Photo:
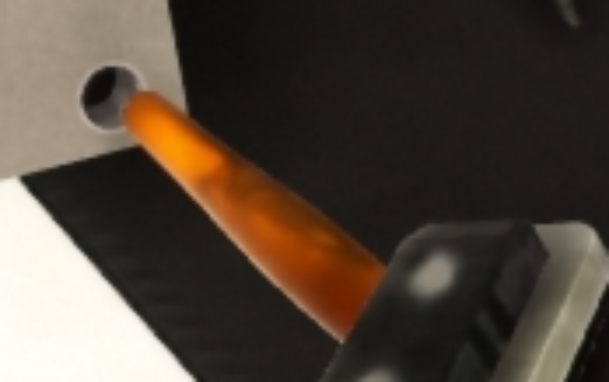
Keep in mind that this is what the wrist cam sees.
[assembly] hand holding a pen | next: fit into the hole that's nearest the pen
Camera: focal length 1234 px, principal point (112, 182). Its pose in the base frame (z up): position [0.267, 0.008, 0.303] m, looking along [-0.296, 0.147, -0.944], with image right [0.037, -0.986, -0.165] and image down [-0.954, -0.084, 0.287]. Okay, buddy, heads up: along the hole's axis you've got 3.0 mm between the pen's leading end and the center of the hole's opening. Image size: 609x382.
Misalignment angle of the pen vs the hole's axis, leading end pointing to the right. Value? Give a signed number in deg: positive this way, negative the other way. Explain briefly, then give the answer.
Leading end at (120, 92)
50 mm back along its center line: (203, 164)
If it were straight, that would be at (192, 146)
The difference has a component of 11.9 px to the right
At about 5.56 px/mm, that's 11.9 / 5.56 = 2.1 mm
Its tail end leans asin(2.1 / 50) = 2° that way, so its leading end points to the left
So: -2
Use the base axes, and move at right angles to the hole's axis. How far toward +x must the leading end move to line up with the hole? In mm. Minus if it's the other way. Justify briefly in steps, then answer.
Move to the right ≈ -1.0 mm, along [0.03, -0.92, -0.39]
Move toward the bottom of the picture ≈ 1.6 mm, along [-1.00, -0.04, 0.03]
x: -1.0 × 0.03 + 1.6 × -1.0 = -1.6 mm
So: -1.6
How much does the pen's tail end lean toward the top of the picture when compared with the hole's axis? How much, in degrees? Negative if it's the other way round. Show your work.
Leading end at (120, 92)
50 mm back along its center line: (203, 164)
If it were straight, that would be at (192, 146)
The difference has a component of 19.4 px toward the bottom of the picture
At about 5.66 px/mm, that's 19.4 / 5.66 = 3.4 mm
Its tail end leans asin(3.4 / 50) = 4° that way, so its leading end points toward the top of the picture
So: -4
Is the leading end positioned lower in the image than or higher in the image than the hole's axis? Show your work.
Leading end at (120, 92), hole at (112, 97)
Gap along the axis ≈ 3.0 mm
Pushed straight in, it lands at (117, 90)
Its miss has a component of 7.4 px toward the top of the picture
Scale that way ≈ 4.66 px/mm
Offset = 7.4 / 4.66 = 1.6 mm
So: Higher
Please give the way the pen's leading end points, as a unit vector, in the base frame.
[0.02, 0.43, -0.90]
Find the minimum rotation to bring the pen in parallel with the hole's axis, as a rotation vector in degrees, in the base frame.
[-3, 4, 2]
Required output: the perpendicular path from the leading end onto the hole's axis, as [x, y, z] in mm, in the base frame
[-1.6, 0.9, 0.5]
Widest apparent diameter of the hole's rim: 64 px
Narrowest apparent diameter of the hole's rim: 61 px
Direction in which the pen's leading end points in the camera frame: [-0.28, -0.31, 0.91]
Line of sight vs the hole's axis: 18°
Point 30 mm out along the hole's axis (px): (150, 127)
